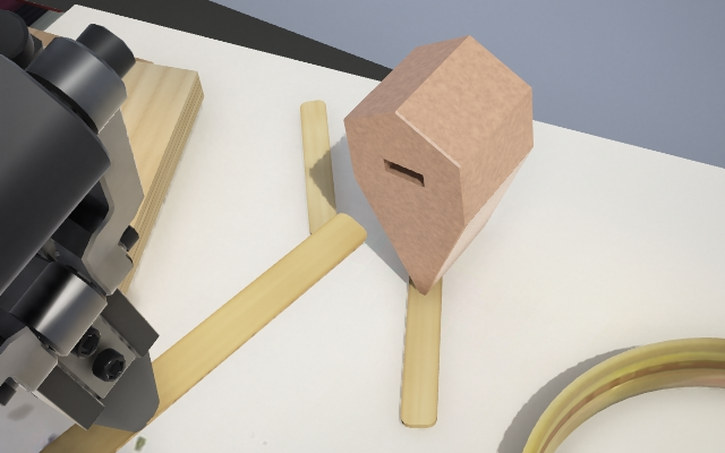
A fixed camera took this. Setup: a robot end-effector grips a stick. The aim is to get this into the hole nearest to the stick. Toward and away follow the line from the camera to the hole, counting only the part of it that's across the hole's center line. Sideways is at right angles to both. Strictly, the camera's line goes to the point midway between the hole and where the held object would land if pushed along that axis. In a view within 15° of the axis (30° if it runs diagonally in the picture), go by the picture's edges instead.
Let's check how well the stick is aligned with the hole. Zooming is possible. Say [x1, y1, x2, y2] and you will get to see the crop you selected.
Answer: [250, 120, 450, 320]
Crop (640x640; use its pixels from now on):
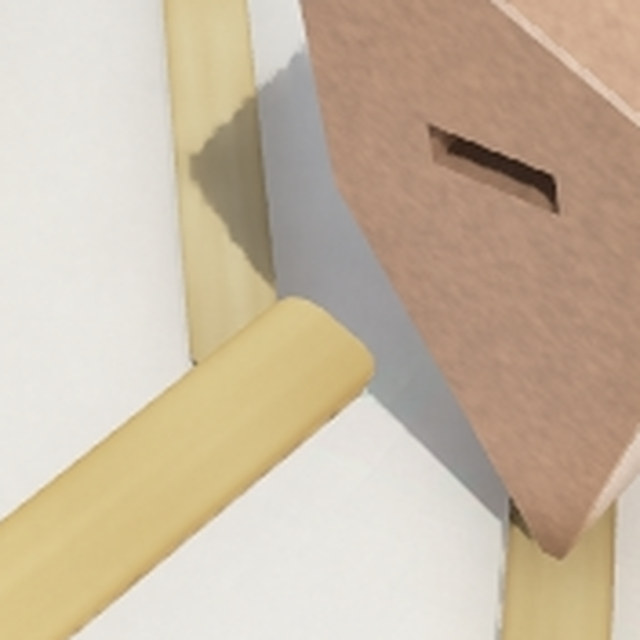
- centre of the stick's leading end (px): (338, 331)
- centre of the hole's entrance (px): (493, 169)
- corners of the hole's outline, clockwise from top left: (427, 123), (554, 175), (559, 215), (433, 162)
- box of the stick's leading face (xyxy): [292, 288, 385, 375]
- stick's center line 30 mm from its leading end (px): (75, 546)
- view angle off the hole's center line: 57.3°
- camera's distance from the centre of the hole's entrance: 28.1 cm
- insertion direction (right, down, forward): [0.59, -0.64, 0.49]
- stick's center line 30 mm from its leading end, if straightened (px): (88, 600)
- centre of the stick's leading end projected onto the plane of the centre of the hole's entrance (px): (491, 168)
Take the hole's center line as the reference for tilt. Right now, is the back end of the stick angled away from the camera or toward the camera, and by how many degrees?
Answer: Toward the camera, 8.3 degrees
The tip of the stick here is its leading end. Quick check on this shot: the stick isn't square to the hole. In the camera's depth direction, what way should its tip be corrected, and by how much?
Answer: Toward the camera, 8.3°
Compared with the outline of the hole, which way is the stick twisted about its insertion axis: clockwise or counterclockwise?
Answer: It's twisted clockwise.
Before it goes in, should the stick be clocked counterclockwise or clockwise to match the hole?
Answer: counterclockwise
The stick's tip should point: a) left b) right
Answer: a
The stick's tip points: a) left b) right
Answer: b
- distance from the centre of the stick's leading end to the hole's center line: 0.2 mm
